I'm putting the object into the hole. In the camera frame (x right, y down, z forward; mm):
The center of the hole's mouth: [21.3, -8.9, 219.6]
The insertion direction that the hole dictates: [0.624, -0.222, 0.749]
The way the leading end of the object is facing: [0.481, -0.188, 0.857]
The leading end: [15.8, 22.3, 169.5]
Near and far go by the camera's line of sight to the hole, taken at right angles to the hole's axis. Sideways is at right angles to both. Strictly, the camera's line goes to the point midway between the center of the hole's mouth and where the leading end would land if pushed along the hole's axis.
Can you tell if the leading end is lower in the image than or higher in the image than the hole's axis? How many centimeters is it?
3.0 cm lower
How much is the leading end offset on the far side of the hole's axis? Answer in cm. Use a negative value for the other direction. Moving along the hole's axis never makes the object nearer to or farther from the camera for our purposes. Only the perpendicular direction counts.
-1.8
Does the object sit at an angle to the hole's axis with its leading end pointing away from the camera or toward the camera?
away
